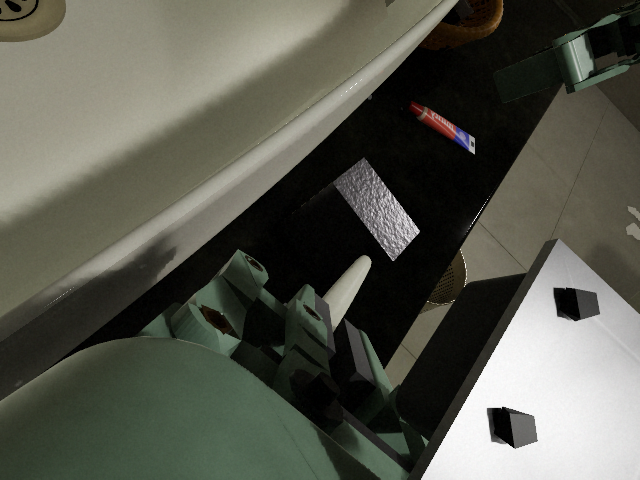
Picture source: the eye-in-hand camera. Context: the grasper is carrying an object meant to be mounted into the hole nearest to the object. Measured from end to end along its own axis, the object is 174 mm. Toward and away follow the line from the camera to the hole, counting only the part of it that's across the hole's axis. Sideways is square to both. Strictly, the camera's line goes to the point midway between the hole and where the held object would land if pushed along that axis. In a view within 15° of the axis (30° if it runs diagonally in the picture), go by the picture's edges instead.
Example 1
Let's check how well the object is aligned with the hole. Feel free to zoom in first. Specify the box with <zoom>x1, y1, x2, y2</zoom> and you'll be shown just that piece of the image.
<zoom>310, 200, 430, 320</zoom>
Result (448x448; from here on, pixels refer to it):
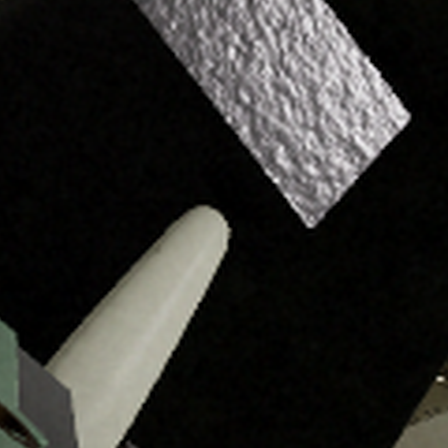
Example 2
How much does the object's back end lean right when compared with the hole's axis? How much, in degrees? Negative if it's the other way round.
6
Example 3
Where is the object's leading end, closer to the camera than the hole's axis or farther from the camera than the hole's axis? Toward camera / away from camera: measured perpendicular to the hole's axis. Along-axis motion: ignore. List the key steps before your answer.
Leading end at (217, 214), hole at (228, 190)
Gap along the axis ≈ 8.9 mm
Pushed straight in, it lands at (252, 177)
Its miss has a component of 26.4 px closer to the camera
Scale that way ≈ 4.69 px/mm
Offset = 26.4 / 4.69 = 5.6 mm
So: Closer
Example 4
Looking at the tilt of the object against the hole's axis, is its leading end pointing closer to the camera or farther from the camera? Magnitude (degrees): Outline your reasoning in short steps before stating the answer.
If it were straight, the object would be seen about 52° from end-on
It's seen about 44° from end-on
Its back end leans 52 - 44 = 8° closer to the camera, so its leading end points farther from the camera
So: 8 deg farther
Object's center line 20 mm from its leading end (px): (151, 306)
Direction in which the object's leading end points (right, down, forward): [0.48, -0.54, 0.69]
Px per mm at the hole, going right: 7.3
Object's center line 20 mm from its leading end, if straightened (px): (130, 306)
